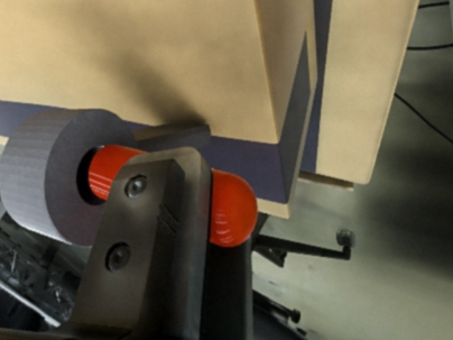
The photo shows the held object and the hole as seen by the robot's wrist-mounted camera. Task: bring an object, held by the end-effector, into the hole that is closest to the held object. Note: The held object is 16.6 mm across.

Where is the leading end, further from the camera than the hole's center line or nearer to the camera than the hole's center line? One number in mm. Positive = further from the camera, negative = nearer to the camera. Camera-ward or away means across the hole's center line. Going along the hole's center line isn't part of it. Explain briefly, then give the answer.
Leading end at [108, 170], hole at [98, 175]
Gap along the axis ≈ 2.7 mm
Pushed straight in, it lands at [102, 169]
Its miss has a component of 3.7 px further from the camera
Scale that way ≈ 2.26 px/mm
Offset = 3.7 / 2.26 = 1.6 mm
Answer: +1.6
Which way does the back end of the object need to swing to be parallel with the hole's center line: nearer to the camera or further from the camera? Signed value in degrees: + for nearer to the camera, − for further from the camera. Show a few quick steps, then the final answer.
If it were straight, the object would be seen about 45° from end-on
It's seen about 42° from end-on
Its back end leans 45 - 42 = 3° nearer to the camera, so its leading end points further from the camera
Answer: -3
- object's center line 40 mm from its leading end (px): [218, 206]
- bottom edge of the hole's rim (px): [94, 205]
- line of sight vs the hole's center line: 44°
